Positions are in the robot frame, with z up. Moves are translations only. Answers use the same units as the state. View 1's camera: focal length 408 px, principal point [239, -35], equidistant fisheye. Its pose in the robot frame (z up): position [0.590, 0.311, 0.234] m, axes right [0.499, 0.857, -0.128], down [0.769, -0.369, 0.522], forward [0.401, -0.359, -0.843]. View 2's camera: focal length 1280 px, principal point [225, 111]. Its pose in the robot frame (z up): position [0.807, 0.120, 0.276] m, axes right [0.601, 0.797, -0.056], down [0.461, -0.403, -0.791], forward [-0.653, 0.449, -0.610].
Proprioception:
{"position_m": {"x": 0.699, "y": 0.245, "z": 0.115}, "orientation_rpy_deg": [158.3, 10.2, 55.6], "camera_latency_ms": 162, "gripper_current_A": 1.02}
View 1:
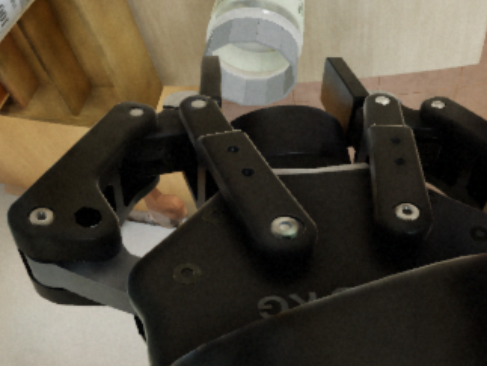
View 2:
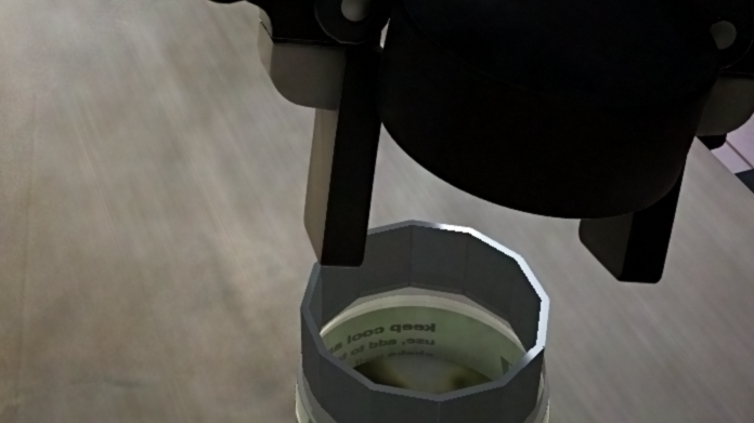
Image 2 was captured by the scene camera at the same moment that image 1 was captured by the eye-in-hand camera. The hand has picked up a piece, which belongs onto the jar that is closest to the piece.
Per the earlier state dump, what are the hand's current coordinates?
{"x": 0.699, "y": 0.245, "z": 0.115}
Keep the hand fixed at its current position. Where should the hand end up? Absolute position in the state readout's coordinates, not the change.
{"x": 0.699, "y": 0.245, "z": 0.115}
